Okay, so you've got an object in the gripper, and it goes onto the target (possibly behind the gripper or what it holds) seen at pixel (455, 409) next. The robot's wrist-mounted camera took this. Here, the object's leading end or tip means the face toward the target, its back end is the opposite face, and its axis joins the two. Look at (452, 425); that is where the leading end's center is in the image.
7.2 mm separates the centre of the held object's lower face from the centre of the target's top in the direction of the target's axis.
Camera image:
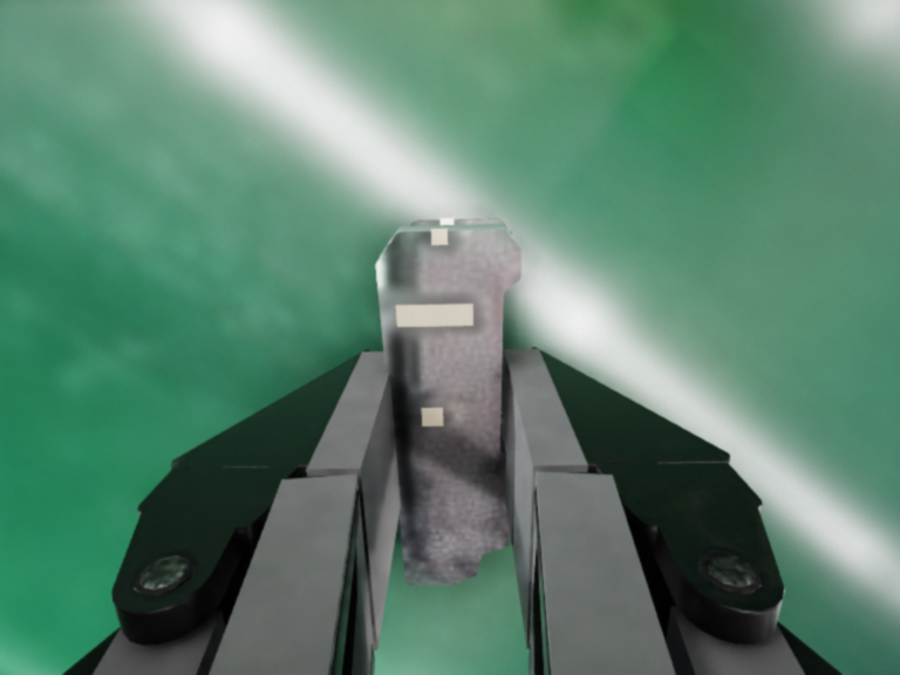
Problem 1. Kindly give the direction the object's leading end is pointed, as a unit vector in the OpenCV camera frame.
[0.01, -0.42, 0.91]
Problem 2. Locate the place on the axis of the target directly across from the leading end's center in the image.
(455, 425)
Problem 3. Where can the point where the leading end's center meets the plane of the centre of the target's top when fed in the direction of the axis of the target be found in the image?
(452, 409)
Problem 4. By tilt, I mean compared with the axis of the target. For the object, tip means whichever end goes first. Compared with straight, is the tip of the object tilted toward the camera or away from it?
The tip is tilted 10° toward the camera.
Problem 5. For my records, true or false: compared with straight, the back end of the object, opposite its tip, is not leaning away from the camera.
False
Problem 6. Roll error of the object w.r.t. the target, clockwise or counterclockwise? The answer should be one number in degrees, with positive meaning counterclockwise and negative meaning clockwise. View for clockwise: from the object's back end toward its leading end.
0
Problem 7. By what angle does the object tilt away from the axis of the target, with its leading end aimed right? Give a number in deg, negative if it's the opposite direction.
0
